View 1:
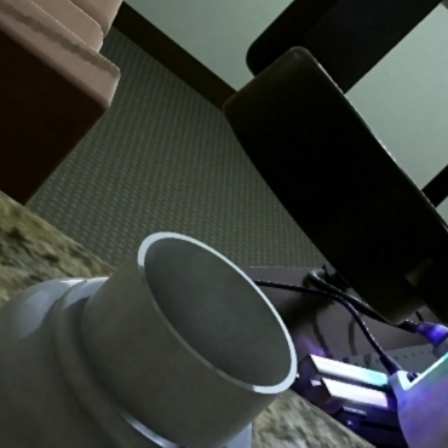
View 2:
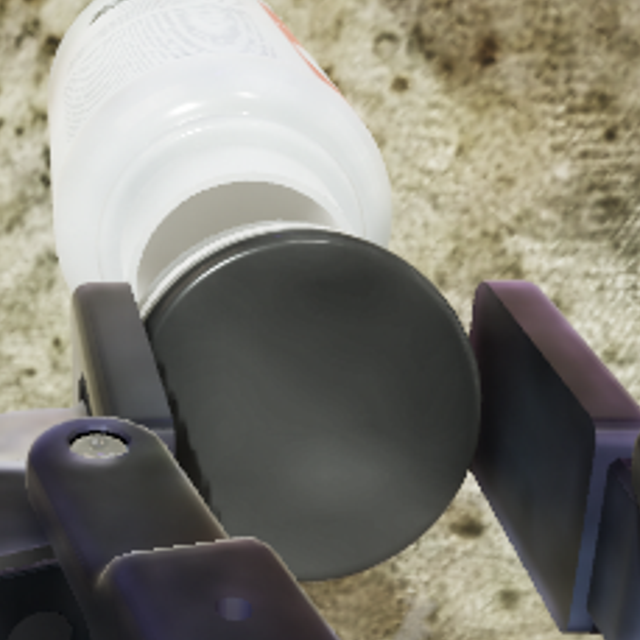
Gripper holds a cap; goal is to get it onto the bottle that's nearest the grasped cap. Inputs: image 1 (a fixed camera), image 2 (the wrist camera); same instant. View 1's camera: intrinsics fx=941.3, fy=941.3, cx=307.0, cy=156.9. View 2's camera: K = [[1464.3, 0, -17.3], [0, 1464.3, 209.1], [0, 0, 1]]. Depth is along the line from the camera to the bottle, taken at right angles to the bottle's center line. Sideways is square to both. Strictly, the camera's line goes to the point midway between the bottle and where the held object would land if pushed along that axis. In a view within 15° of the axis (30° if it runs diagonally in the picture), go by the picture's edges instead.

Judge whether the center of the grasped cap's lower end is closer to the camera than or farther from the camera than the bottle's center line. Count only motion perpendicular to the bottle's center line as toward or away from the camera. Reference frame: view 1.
closer
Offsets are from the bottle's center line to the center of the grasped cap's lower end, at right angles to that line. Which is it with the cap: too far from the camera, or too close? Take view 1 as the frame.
Too close to the camera, 4.2 mm.
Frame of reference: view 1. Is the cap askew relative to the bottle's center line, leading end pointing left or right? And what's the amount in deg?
left, 7°
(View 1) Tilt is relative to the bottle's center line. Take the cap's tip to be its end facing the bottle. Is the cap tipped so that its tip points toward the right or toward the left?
Its tip points toward the left.
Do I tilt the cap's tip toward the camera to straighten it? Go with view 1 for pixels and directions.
No.
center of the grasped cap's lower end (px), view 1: (309, 214)
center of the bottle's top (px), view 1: (219, 308)
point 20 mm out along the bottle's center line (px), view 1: (306, 221)
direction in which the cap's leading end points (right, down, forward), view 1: [-0.78, 0.62, 0.07]
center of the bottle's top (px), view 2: (244, 284)
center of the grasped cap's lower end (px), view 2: (280, 385)
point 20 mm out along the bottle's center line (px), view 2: (267, 346)
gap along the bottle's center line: 22.5 mm
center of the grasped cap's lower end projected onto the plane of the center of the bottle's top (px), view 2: (253, 312)
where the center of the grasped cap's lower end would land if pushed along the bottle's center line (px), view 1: (208, 315)
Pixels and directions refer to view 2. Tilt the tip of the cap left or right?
Right
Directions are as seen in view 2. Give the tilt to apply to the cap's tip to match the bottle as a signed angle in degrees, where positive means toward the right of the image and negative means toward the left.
+6°
